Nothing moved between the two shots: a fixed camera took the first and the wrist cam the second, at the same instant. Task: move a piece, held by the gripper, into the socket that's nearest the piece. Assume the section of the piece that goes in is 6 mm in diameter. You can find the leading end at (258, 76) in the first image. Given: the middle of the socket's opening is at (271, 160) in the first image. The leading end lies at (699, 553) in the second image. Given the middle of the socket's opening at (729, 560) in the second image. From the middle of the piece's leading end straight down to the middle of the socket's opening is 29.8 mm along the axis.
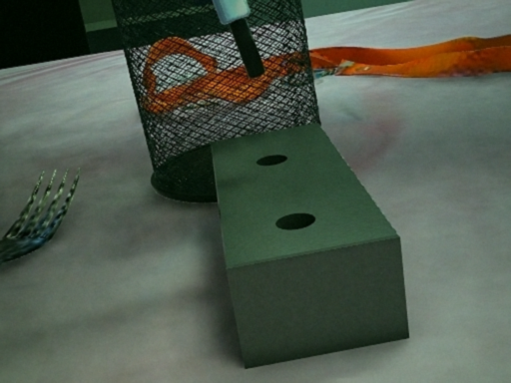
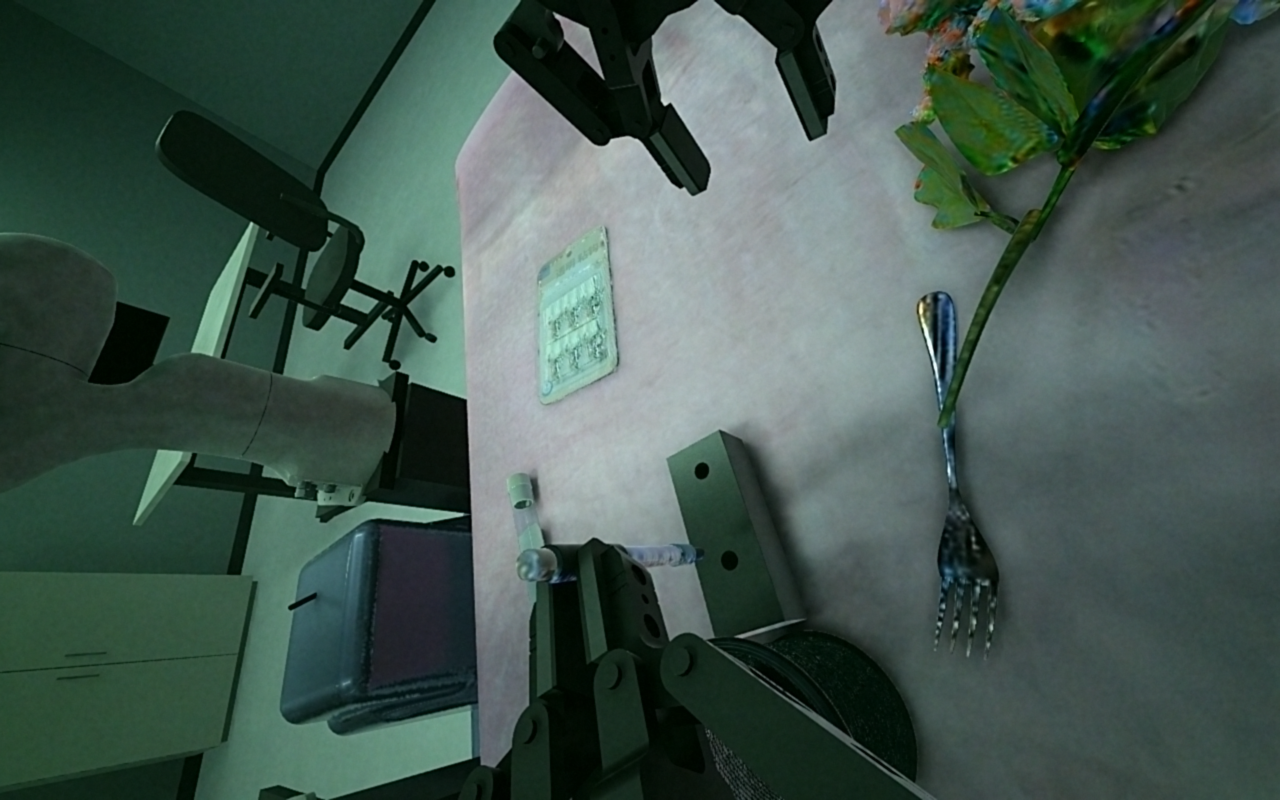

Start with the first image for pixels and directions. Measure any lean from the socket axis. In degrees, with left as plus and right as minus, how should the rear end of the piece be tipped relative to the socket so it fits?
-12°

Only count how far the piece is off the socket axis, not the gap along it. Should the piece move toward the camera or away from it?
away

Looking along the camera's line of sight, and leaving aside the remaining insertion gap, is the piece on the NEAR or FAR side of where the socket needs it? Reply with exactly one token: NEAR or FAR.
NEAR

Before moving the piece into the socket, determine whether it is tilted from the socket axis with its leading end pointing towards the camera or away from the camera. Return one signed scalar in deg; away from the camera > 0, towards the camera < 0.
-7

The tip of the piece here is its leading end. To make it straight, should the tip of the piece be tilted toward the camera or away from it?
The tip should be tilted 7° away from the camera.
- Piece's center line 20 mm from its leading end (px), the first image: (235, 17)
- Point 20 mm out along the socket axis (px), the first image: (263, 103)
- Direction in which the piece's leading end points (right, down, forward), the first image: [0.36, 0.91, 0.21]
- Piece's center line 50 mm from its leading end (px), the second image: (661, 555)
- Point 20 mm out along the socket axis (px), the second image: (710, 558)
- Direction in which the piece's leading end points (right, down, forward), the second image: [0.44, 0.25, 0.86]
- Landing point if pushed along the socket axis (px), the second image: (728, 555)
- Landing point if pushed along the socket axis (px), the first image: (271, 162)

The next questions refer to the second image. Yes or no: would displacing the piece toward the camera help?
Yes

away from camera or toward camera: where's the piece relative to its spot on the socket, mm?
away from camera, 0.6 mm

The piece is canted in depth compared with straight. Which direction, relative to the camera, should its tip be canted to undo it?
Toward the camera

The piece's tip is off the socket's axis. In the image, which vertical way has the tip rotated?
Up

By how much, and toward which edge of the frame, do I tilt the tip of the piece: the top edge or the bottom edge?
3° toward the bottom edge
